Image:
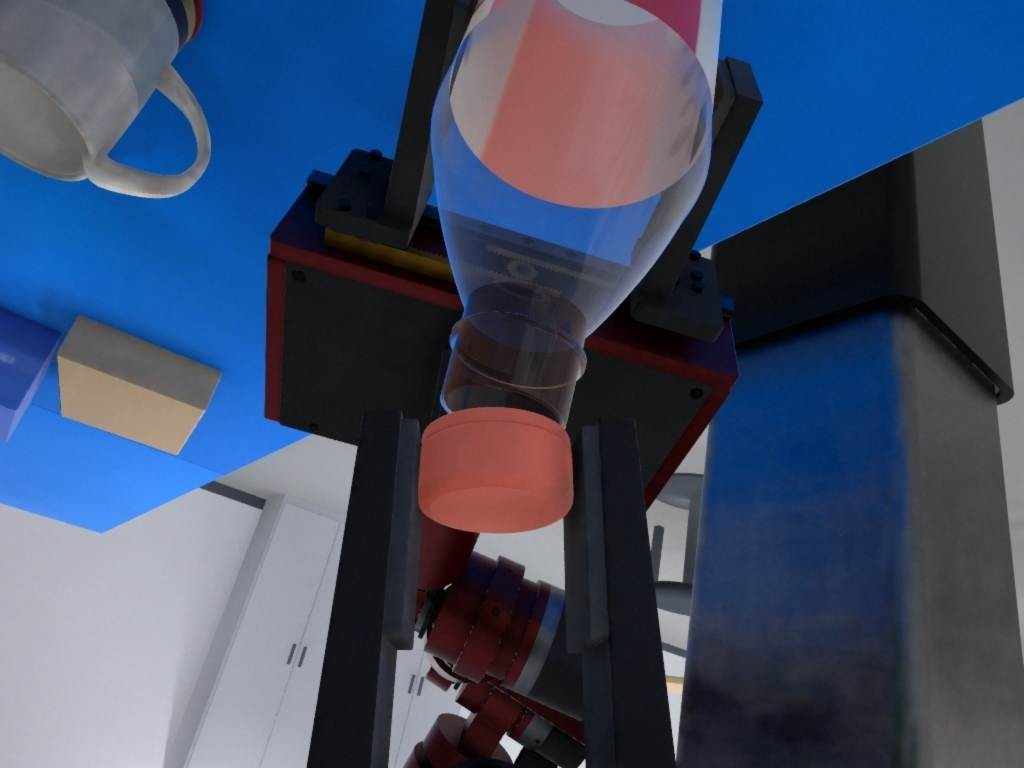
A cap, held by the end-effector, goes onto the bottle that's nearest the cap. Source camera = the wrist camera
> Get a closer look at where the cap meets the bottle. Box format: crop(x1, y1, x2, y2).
crop(390, 340, 640, 590)
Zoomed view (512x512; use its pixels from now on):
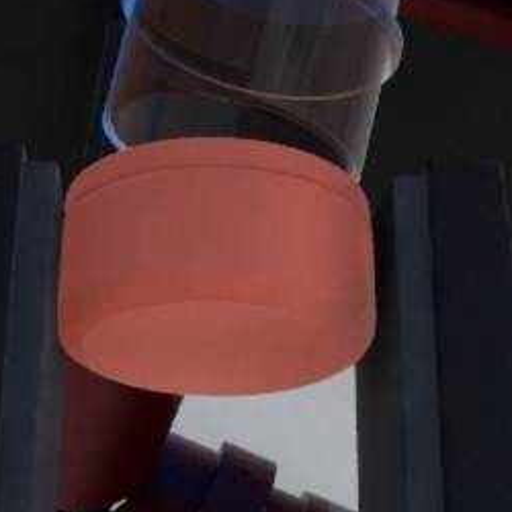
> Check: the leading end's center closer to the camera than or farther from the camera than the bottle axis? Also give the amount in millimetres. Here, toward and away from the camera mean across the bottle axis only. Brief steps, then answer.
Leading end at [217, 205], bottle at [230, 151]
Gap along the axis ≈ 3.8 mm
Pushed straight on, it lands at [226, 170]
Its miss has a component of 18.9 px farther from the camera
Scale that way ≈ 3.94 px/mm
Offset = 18.9 / 3.94 = 4.8 mm
=> 4.8 mm farther
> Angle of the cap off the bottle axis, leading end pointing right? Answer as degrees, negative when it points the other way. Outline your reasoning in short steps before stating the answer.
Leading end at [217, 205]
10 mm back along its center line: [215, 301]
If it were straight, that would be at [194, 302]
The difference has a component of 20.2 px right
At about 10.61 px/mm, that's 20.2 / 10.61 = 1.9 mm
Its rear end leans asin(1.9 / 10) = 11° that way, so its leading end points left
=> -11
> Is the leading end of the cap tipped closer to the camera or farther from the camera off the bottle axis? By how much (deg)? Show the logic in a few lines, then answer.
If it were straight, the cap would be seen about 69° from end-on
It's seen about 64° from end-on
Its rear end leans 69 - 64 = 5° closer to the camera, so its leading end points farther from the camera
=> 5 deg farther
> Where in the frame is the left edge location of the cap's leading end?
[65, 196]
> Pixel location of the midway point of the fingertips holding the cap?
[219, 220]
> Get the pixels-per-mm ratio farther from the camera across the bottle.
4.1
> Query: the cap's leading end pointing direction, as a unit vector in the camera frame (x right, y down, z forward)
[0.01, -0.86, 0.51]
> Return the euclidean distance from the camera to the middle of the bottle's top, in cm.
13.4 cm
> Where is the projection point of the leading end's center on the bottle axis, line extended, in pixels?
[221, 188]
